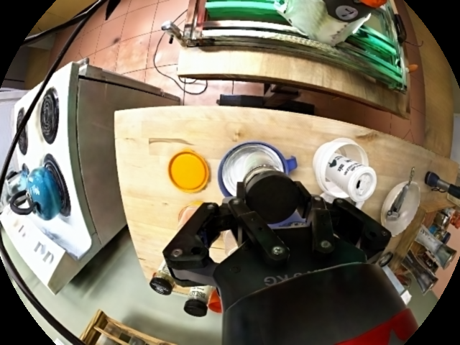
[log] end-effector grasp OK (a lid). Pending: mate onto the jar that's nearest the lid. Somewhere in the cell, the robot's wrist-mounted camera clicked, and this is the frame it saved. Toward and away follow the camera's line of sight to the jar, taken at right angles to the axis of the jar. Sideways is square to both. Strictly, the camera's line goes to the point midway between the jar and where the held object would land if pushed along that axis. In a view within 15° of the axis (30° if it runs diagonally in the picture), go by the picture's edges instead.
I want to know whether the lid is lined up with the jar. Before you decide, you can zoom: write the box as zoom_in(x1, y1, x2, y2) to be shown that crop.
zoom_in(230, 120, 330, 220)
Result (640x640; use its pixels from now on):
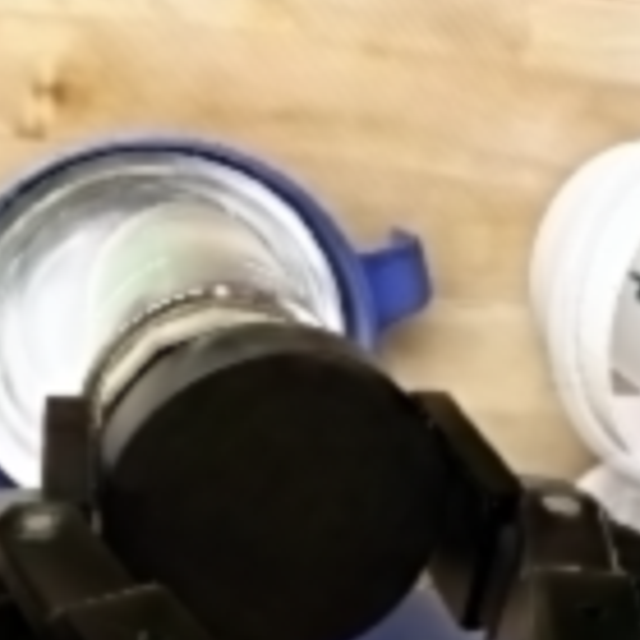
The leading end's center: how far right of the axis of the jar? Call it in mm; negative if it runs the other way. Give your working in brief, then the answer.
Leading end at (262, 483), jar at (226, 448)
Gap along the axis ≈ 17.4 mm
Pushed straight on, it lands at (247, 439)
Its miss has a component of 22.7 px right
Scale that way ≈ 6.14 px/mm
Offset = 22.7 / 6.14 = 3.7 mm
Answer: 3.7
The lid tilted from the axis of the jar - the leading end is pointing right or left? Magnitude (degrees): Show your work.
Leading end at (262, 483)
10 mm back along its center line: (275, 513)
If it were straight, that would be at (271, 512)
The difference has a component of 3.1 px right
At about 7.18 px/mm, that's 3.1 / 7.18 = 0.4 mm
Its tail end leans asin(0.4 / 10) = 2° that way, so its leading end points left
Answer: 2° left
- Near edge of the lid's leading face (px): (215, 329)
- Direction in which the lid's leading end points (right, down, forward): [0.04, -0.30, 0.95]
